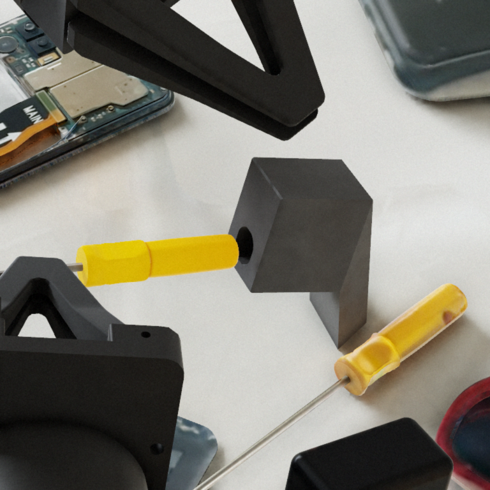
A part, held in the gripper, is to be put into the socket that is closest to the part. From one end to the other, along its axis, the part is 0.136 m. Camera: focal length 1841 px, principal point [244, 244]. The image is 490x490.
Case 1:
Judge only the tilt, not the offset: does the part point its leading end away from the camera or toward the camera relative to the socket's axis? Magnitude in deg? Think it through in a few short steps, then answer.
If it were straight, the part would be seen about 63° from end-on
It's seen about 68° from end-on
Its tail end leans 68 - 63 = 5° away from the camera, so its leading end points toward the camera
Answer: Toward, 5 degrees
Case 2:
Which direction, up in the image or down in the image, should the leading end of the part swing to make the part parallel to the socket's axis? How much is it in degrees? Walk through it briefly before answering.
Leading end at [234, 250]
50 mm back along its center line: [85, 266]
If it were straight, that would be at [90, 250]
The difference has a component of 16.2 px down in the image
At about 3.23 px/mm, that's 16.2 / 3.23 = 5.0 mm
Its tail end leans asin(5.0 / 50) = 6° that way, so its leading end points up in the image
Answer: Down, 6 degrees
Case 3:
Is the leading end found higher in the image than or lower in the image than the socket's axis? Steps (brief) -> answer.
Leading end at [234, 250], socket at [244, 245]
Gap along the axis ≈ 7.6 mm
Pushed straight in, it lands at [255, 250]
Its miss has a component of 5.1 px down in the image
Scale that way ≈ 3.08 px/mm
Offset = 5.1 / 3.08 = 1.7 mm
Answer: Lower
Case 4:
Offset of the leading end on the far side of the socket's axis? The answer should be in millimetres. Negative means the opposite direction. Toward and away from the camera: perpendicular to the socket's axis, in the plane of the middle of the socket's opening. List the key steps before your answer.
Leading end at [234, 250], socket at [244, 245]
Gap along the axis ≈ 7.6 mm
Pushed straight in, it lands at [255, 250]
Its miss has a component of 11.2 px toward the camera
Scale that way ≈ 1.43 px/mm
Offset = 11.2 / 1.43 = 7.8 mm
Answer: -7.8
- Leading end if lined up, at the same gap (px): [223, 245]
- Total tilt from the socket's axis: 8 degrees
